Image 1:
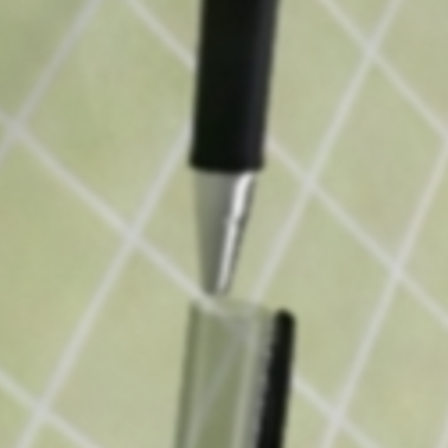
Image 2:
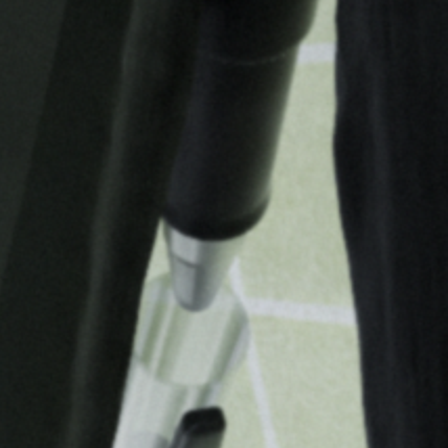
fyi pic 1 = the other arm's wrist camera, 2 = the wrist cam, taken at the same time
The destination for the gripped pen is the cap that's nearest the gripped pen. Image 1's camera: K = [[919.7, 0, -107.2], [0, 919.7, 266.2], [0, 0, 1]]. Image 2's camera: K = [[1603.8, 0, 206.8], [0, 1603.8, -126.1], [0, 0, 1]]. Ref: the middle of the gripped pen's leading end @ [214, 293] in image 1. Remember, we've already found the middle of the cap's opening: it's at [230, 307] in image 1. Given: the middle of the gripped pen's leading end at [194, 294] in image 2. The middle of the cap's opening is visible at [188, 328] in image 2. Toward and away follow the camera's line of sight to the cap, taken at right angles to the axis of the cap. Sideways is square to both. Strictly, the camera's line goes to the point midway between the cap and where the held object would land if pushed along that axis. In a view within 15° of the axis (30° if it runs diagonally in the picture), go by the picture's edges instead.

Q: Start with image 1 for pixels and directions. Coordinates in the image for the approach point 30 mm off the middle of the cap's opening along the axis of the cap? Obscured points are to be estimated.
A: [263, 53]
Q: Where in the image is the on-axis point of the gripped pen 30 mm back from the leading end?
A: [236, 38]
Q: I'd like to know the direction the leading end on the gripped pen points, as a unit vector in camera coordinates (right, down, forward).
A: [0.01, 0.96, 0.27]
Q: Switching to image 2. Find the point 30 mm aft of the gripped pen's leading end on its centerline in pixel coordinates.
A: [229, 67]
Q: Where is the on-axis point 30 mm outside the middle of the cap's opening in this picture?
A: [251, 127]
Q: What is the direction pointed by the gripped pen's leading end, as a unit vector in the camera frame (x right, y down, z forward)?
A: [-0.08, 0.67, 0.73]
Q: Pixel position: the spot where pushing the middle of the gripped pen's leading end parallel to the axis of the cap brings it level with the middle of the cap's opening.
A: [191, 303]
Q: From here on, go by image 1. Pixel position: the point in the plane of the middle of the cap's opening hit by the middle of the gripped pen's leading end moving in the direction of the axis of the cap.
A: [212, 305]
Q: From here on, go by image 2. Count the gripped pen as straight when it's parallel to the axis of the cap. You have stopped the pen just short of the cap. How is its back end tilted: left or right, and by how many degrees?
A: Left, 4°
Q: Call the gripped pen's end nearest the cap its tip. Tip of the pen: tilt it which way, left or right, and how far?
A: 4° to the left
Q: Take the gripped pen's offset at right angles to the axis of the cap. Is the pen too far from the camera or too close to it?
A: Too far from the camera, by 2.0 mm.
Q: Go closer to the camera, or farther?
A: Closer.
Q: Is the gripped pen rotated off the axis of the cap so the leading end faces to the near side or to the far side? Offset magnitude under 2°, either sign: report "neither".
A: neither
